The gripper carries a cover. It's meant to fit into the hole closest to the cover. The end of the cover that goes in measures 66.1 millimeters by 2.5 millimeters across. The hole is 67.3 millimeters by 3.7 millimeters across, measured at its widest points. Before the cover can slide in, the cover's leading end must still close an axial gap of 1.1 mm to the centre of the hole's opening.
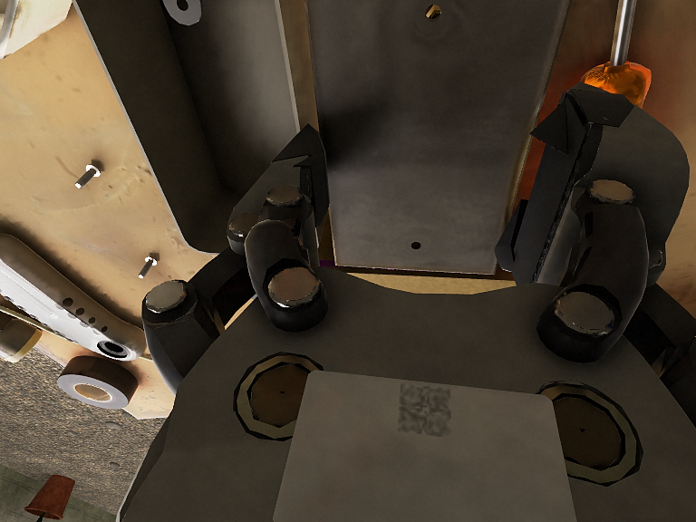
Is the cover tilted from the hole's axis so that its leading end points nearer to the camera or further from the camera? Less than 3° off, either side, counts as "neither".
neither

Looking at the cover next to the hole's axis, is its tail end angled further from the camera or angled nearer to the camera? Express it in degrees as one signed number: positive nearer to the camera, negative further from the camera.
1

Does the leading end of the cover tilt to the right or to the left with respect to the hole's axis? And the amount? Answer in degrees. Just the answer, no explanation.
left, 1°

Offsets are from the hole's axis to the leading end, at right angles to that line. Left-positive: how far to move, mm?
8 mm

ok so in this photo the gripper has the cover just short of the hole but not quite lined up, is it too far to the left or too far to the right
too far to the right

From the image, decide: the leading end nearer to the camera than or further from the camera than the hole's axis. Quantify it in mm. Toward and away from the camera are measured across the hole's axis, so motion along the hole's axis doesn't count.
nearer, 2 mm

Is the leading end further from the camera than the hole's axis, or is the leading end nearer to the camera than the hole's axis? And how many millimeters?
nearer, 2 mm
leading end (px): (413, 269)
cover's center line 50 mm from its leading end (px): (422, 165)
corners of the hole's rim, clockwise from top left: (318, 260), (476, 267), (477, 273), (316, 265)
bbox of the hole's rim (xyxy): [316, 260, 477, 273]
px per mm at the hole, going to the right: 2.4
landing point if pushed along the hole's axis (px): (413, 271)
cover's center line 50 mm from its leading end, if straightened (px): (420, 164)
